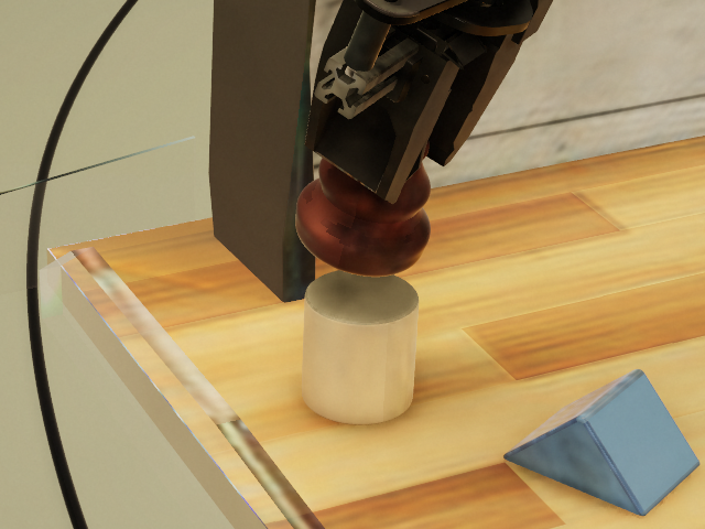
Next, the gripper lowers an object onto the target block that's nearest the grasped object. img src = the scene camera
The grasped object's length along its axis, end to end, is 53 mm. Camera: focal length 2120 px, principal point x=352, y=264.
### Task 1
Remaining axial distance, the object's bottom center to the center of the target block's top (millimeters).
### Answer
13.5 mm
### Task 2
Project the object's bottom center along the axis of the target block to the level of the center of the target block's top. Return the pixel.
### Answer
x=354, y=291
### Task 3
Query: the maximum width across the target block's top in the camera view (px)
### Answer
115
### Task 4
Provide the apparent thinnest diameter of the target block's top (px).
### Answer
56
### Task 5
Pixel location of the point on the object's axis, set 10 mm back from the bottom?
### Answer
x=365, y=211
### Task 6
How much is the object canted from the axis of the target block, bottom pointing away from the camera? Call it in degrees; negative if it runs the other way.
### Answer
7
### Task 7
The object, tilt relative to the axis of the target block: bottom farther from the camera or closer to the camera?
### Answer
farther
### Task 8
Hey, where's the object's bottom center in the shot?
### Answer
x=356, y=244
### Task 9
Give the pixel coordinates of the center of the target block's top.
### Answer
x=362, y=294
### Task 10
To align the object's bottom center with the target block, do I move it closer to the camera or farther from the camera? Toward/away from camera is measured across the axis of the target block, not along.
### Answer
closer
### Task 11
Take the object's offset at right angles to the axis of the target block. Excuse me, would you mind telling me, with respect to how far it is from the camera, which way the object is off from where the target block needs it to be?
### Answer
Too far from the camera
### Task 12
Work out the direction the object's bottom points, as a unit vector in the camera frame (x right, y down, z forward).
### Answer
[-0.23, 0.79, 0.57]
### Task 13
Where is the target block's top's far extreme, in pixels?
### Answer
x=363, y=266
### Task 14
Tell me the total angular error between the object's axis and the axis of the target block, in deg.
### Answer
13
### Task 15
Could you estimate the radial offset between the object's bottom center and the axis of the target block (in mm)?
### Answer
2.3
